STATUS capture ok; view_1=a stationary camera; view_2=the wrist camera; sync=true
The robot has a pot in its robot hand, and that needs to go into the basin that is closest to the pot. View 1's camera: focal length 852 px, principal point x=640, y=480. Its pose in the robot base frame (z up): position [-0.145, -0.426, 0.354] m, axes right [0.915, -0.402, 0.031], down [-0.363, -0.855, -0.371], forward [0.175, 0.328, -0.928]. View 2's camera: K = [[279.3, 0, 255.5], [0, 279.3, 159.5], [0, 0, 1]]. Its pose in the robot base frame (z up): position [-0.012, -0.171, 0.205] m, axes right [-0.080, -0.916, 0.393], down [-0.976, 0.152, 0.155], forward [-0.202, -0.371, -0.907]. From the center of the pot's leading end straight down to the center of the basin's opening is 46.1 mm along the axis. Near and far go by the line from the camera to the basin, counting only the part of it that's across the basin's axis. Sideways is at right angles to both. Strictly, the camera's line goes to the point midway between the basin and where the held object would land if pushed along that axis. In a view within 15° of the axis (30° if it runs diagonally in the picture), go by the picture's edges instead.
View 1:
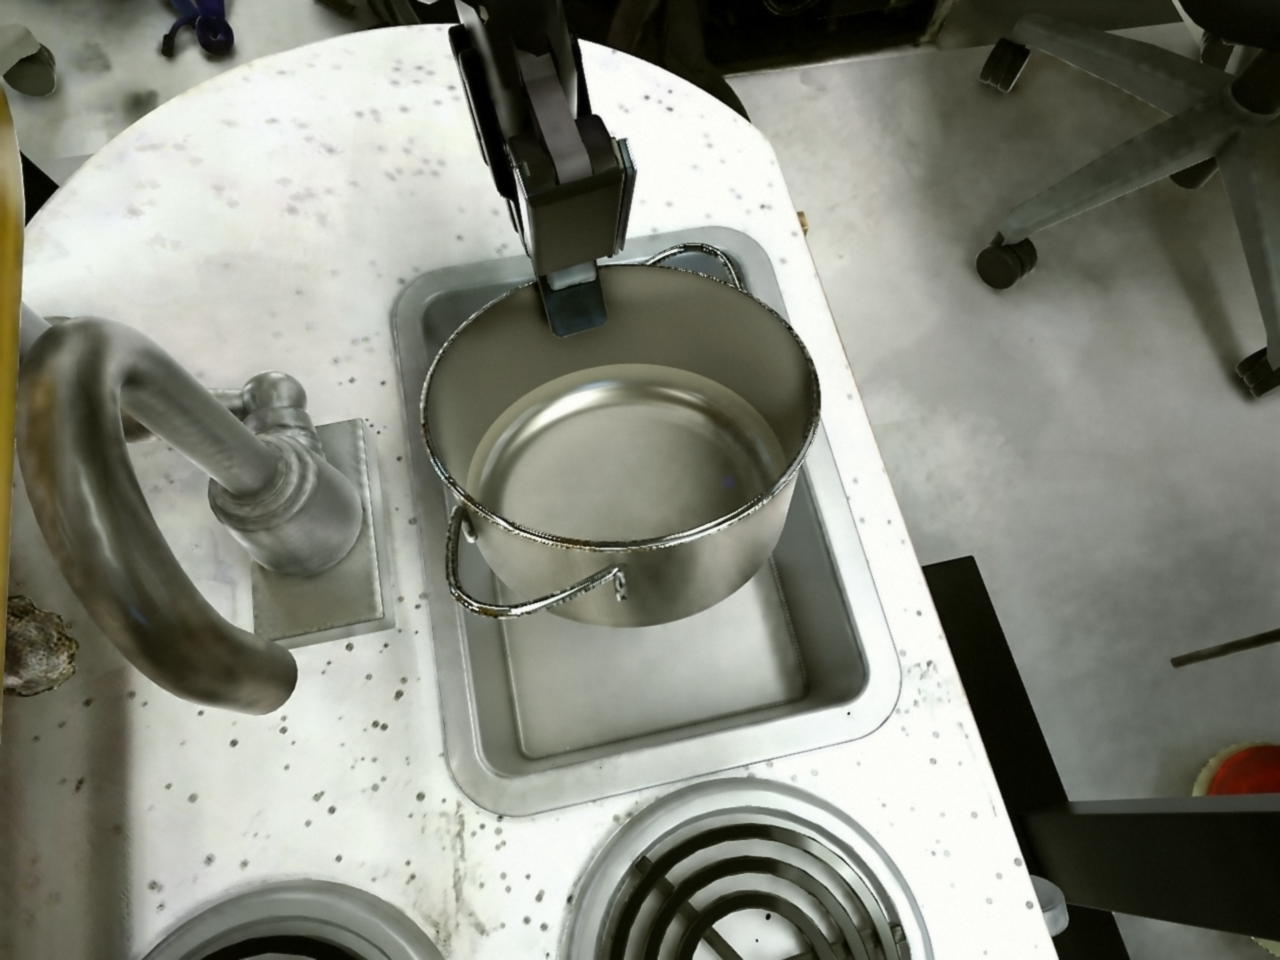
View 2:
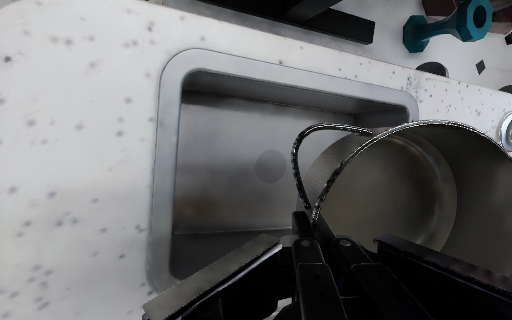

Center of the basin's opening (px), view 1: x=625, y=480
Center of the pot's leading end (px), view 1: x=628, y=501
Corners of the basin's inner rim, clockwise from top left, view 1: x=414, y=297, x=735, y=245, x=875, y=697, x=482, y=785
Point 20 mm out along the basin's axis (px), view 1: x=626, y=463
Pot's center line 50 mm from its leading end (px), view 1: x=621, y=410
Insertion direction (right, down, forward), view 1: [-0.03, 0.37, 0.93]
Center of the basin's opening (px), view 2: x=307, y=184
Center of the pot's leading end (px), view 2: x=368, y=204
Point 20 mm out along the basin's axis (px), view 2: x=320, y=189
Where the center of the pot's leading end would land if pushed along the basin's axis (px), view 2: x=330, y=189
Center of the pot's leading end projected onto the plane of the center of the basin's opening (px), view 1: x=626, y=538

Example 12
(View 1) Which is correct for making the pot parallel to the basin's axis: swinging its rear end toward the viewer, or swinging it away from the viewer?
Toward

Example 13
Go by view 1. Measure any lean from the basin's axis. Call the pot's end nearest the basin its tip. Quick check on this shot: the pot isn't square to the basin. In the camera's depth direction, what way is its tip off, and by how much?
Toward the camera, 17.1°

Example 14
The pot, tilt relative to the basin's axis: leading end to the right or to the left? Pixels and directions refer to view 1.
Right

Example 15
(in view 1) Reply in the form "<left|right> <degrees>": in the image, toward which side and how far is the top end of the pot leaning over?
left 4.6

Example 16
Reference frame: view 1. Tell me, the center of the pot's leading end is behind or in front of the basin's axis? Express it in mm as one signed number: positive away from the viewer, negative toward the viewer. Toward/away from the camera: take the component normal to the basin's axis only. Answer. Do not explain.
-26.7

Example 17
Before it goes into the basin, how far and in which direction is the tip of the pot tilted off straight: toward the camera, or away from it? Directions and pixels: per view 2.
16.8° away from the camera

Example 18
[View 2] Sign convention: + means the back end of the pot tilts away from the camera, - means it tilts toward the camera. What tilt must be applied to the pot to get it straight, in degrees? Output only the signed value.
+16.8
